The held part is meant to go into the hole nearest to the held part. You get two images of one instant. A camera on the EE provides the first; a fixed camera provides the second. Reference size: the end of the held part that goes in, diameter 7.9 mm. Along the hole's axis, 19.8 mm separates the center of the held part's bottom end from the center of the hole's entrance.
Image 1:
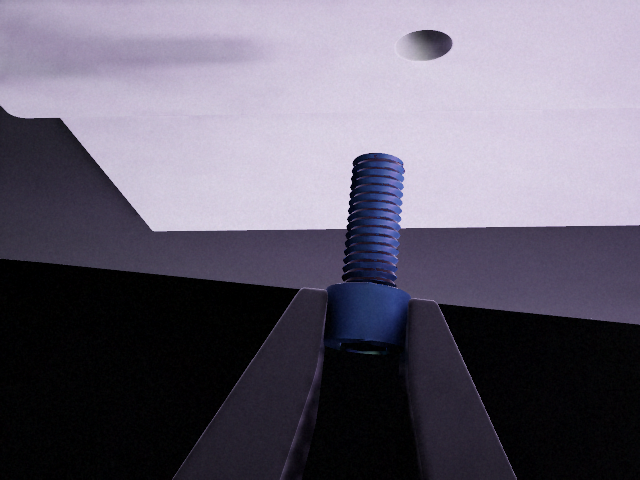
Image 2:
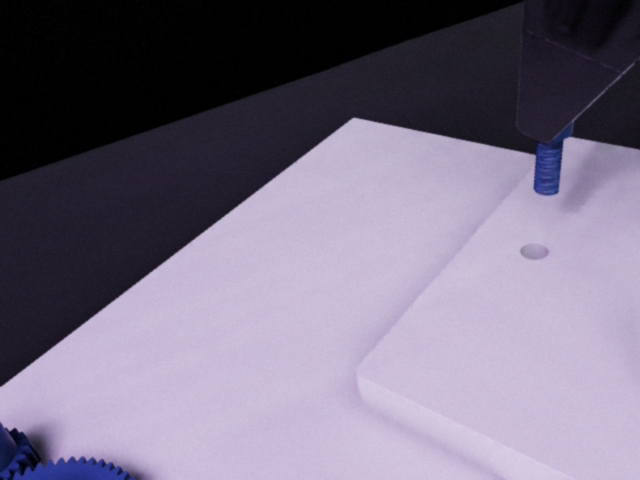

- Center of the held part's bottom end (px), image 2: x=545, y=190
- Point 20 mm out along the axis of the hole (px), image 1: x=429, y=163
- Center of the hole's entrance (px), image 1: x=423, y=46
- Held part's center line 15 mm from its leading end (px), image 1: x=370, y=259
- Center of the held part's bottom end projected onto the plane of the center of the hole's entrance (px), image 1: x=375, y=48
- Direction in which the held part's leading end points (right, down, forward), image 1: [0.10, -0.95, 0.29]
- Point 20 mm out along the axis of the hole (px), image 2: x=536, y=201
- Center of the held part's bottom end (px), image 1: x=378, y=163
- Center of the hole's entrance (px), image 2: x=534, y=251
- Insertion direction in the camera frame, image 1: [0.00, -0.96, 0.29]
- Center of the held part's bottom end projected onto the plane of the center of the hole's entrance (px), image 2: x=543, y=238
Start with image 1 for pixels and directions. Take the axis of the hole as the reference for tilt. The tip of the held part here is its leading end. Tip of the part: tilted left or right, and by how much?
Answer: Right by 6°
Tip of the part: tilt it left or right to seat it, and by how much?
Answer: Left by 6°
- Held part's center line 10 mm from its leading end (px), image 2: x=548, y=162
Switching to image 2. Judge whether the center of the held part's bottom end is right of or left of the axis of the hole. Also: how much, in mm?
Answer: 2.8 mm right
